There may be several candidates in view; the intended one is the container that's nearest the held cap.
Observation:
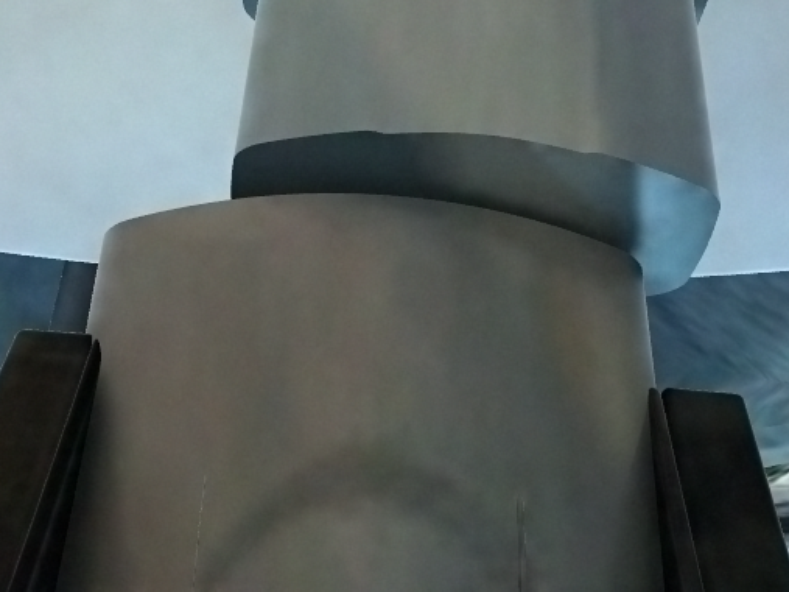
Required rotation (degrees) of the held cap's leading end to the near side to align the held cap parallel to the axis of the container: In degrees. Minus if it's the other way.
0
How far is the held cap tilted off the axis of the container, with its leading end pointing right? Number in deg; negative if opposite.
-1
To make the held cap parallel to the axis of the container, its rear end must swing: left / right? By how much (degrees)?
left, 1 degree
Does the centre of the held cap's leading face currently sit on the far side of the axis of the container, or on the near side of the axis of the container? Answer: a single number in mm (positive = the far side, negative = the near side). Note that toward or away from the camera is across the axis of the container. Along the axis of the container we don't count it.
7
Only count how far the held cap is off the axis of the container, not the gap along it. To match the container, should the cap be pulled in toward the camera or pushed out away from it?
Pulled in
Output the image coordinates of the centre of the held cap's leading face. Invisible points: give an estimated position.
(368, 290)
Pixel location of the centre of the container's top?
(467, 226)
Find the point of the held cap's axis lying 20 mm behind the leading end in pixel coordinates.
(356, 526)
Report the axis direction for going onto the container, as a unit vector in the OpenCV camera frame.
[0.08, -0.74, 0.67]
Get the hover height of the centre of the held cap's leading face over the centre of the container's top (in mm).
2 mm
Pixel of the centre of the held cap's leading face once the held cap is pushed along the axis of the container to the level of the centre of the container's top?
(370, 267)
